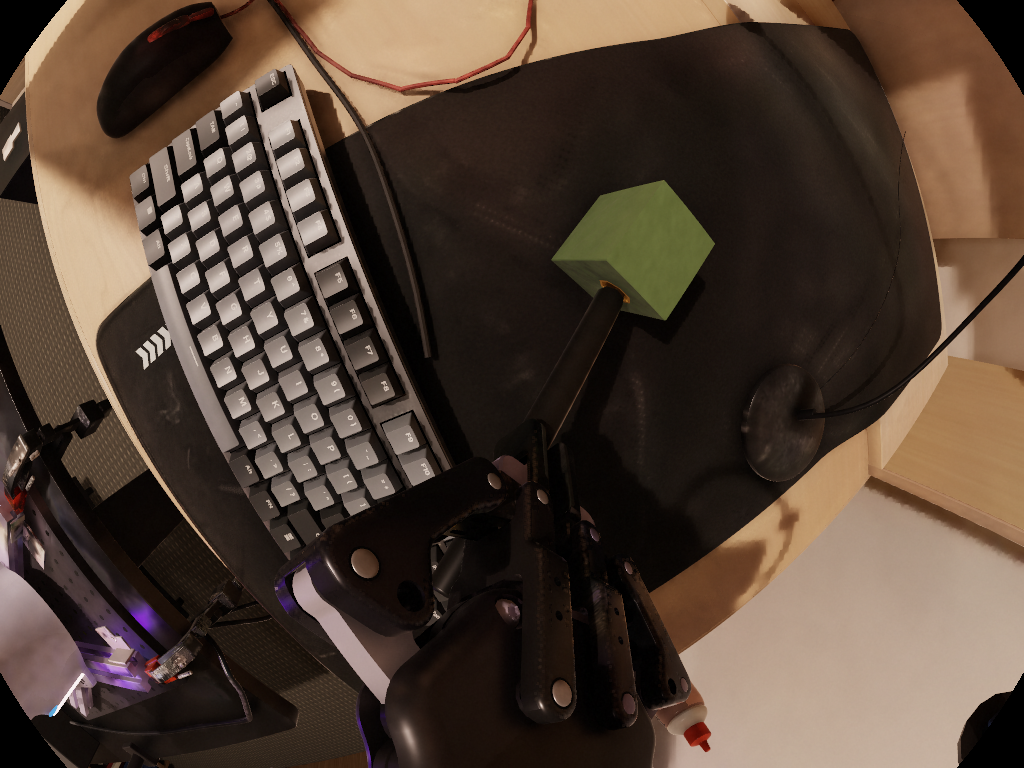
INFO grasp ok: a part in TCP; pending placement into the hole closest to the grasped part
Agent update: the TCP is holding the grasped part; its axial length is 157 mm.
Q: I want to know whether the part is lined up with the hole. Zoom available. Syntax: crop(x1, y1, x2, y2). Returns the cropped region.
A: crop(550, 250, 690, 390)
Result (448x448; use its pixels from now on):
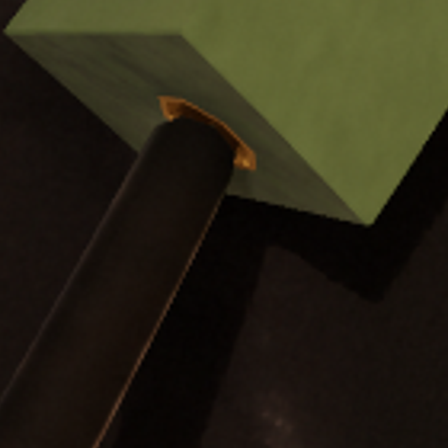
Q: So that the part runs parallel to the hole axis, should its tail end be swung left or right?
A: left
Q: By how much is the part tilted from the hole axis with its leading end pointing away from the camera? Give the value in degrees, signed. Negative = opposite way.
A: 26
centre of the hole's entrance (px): (208, 133)
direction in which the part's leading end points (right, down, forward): [0.48, -0.78, 0.39]
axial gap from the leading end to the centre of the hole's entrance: 3.7 mm
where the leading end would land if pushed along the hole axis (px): (209, 128)
